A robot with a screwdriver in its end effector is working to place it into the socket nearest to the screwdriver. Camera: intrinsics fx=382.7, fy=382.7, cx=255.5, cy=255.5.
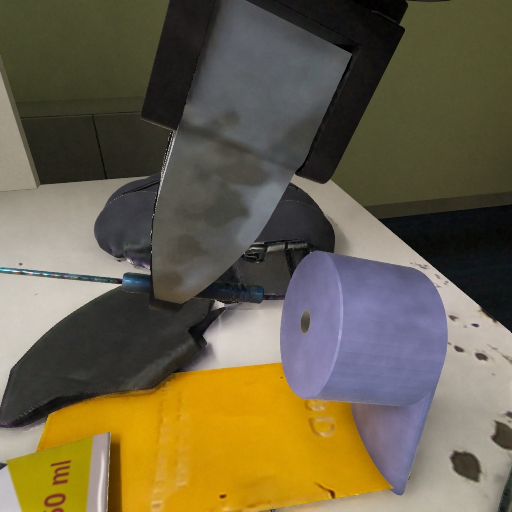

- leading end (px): (261, 294)
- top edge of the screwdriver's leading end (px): (262, 285)
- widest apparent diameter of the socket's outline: 22 px
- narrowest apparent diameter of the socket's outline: 9 px
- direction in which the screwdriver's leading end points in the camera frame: [0.96, 0.12, 0.25]
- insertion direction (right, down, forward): [0.95, 0.16, 0.26]
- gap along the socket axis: 15.4 mm
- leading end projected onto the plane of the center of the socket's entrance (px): (303, 300)

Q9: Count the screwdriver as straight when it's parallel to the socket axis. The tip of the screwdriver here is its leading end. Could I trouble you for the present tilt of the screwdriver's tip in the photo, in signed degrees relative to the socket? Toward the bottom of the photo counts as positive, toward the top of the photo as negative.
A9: -3°

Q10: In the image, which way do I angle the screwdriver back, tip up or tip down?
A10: Tip down
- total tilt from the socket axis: 3°
